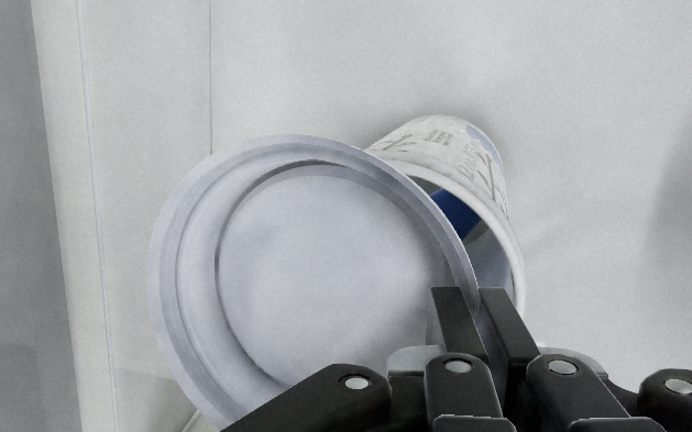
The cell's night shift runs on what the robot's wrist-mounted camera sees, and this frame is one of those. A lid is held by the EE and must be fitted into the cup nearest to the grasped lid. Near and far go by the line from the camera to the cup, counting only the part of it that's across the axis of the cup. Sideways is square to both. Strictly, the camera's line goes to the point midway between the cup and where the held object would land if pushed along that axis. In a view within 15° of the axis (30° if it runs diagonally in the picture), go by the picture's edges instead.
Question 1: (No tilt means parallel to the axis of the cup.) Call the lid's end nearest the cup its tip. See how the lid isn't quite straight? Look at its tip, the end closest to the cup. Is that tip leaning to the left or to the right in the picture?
Right
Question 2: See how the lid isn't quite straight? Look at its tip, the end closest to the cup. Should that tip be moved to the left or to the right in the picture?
Left
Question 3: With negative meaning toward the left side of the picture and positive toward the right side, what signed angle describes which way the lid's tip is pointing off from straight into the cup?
+7.4°
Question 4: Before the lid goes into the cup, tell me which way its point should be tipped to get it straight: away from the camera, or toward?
Toward
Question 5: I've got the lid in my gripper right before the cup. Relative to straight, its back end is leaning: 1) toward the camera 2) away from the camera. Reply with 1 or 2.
1
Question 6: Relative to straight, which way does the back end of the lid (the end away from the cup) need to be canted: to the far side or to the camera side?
Far side
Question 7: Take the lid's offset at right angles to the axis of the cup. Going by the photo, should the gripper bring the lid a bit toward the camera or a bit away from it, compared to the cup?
A bit away from the camera, 13.1 mm.
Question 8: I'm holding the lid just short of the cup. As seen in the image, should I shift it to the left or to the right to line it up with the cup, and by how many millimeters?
To the right, 14.5 mm
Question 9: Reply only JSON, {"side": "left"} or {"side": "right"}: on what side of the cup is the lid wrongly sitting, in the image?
{"side": "left"}
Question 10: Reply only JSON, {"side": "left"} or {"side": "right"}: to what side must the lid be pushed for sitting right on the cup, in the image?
{"side": "right"}
